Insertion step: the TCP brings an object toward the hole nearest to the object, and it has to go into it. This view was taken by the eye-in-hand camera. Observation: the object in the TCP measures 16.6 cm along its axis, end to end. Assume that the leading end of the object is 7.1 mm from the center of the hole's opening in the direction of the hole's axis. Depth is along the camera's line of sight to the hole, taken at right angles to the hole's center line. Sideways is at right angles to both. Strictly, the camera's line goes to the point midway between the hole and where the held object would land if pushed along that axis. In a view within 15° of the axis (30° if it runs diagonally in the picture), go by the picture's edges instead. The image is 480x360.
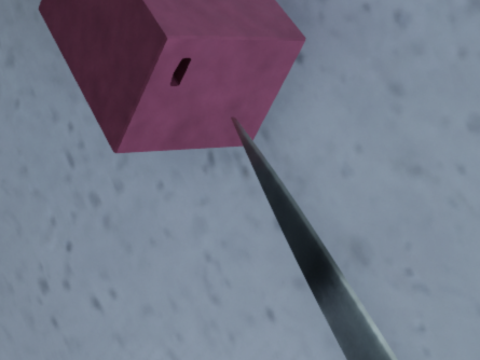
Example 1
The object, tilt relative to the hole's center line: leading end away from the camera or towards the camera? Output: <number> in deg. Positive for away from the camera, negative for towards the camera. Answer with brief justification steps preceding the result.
If it were straight, the object would be seen about 54° from end-on
It's seen about 52° from end-on
Its back end leans 54 - 52 = 2° towards the camera, so its leading end points away from the camera
So: +2
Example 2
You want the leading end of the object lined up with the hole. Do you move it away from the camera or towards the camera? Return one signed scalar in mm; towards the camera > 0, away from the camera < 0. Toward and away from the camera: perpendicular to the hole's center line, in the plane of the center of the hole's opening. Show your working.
Leading end at (233, 117), hole at (179, 72)
Gap along the axis ≈ 7.1 mm
Pushed straight in, it lands at (211, 84)
Its miss has a component of 27.9 px away from the camera
Scale that way ≈ 4.26 px/mm
Offset = 27.9 / 4.26 = 6.5 mm
So: +6.5
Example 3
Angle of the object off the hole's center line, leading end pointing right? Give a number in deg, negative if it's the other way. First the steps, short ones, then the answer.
Leading end at (233, 117)
30 mm back along its center line: (327, 286)
If it were straight, that would be at (343, 282)
The difference has a component of 16.1 px left
At about 8.13 px/mm, that's 16.1 / 8.13 = 2.0 mm
Its back end leans asin(2.0 / 30) = 4° that way, so its leading end points right
So: +4
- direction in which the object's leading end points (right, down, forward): [-0.36, -0.58, 0.73]
